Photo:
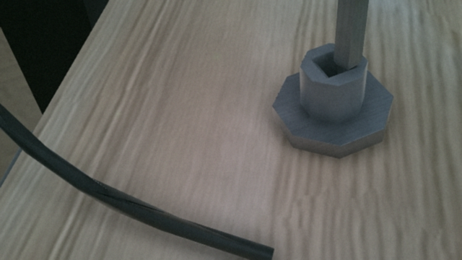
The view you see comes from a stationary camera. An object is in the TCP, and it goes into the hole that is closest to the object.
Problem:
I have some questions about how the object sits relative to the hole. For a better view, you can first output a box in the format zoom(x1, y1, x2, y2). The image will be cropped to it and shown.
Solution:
zoom(290, 10, 400, 120)
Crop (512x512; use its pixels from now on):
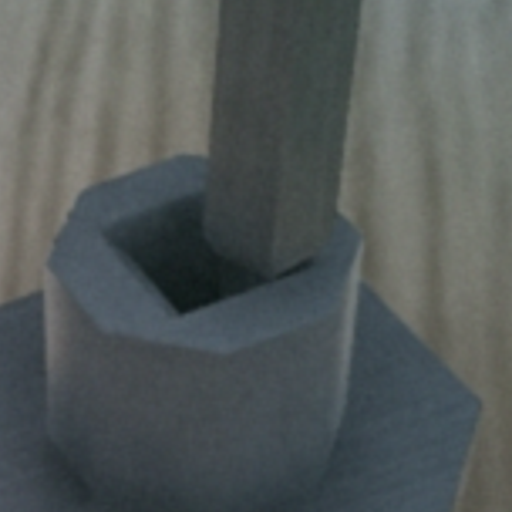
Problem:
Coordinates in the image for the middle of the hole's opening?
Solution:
(203, 247)
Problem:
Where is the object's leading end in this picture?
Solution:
(266, 253)
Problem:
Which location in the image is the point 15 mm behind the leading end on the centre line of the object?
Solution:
(282, 86)
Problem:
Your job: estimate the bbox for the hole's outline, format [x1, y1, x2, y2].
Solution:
[102, 184, 306, 313]
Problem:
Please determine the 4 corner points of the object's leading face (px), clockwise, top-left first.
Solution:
(202, 253), (261, 219), (330, 252), (271, 288)
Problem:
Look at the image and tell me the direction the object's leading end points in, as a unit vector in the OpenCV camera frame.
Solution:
[0.07, 0.76, 0.64]
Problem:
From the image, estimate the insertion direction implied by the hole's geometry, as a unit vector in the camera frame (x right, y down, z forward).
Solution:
[0.12, 0.68, 0.73]
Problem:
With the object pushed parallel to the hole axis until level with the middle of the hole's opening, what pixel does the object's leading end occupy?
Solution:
(265, 262)
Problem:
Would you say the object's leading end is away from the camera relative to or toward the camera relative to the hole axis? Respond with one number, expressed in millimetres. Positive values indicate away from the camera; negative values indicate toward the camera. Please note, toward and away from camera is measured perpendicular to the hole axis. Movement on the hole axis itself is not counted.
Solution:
-2
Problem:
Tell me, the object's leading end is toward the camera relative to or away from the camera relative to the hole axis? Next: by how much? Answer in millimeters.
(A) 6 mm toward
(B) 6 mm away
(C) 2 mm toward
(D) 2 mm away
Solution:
C
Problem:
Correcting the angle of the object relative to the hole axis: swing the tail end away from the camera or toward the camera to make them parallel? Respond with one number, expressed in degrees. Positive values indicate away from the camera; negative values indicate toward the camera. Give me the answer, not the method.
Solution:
-7
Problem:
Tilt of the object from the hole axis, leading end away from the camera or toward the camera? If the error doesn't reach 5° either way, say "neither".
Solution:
toward
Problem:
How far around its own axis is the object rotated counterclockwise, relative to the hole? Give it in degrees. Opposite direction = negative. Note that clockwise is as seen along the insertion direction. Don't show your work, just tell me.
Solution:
18
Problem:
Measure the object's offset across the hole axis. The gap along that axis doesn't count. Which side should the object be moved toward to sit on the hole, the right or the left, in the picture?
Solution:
left
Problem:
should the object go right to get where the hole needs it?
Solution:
no
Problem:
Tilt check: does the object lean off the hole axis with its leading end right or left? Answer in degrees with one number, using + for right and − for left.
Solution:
-1
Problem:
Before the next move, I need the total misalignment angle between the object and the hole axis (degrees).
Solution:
7°
